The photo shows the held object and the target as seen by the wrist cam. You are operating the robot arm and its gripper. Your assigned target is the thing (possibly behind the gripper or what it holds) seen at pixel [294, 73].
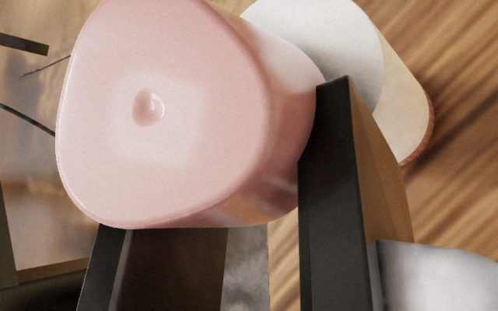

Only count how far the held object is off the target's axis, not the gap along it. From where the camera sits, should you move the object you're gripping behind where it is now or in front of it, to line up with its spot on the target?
In front

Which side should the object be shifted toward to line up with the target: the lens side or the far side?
the lens side

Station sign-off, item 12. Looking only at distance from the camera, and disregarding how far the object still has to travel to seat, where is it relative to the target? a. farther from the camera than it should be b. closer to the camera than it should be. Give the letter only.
a

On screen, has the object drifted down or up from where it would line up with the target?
Down
